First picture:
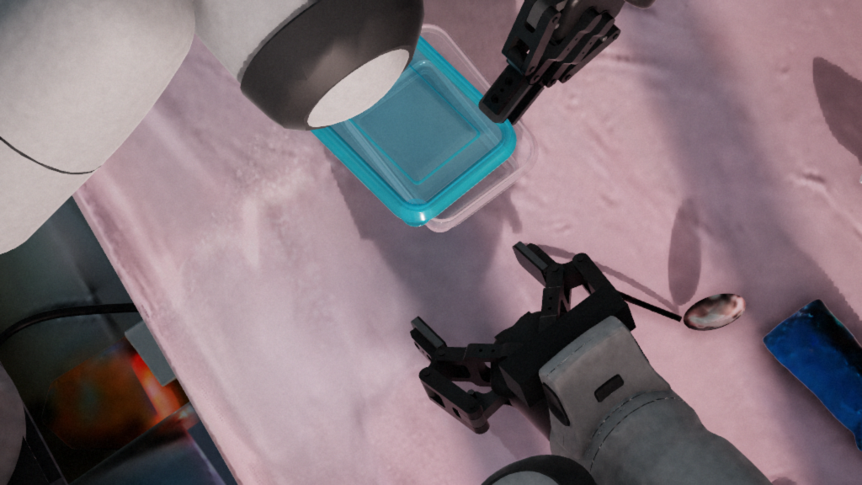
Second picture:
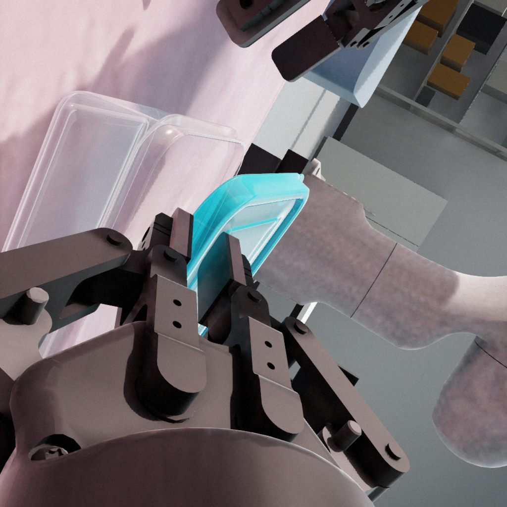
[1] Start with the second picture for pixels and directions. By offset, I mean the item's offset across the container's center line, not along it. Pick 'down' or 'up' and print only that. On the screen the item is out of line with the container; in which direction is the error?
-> down
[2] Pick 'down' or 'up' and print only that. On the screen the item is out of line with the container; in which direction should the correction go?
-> up
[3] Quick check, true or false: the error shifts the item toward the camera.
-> False
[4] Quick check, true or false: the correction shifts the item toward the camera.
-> True
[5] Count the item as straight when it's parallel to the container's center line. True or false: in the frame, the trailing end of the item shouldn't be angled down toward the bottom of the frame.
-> True
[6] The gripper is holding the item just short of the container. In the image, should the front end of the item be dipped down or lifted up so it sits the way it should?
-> down
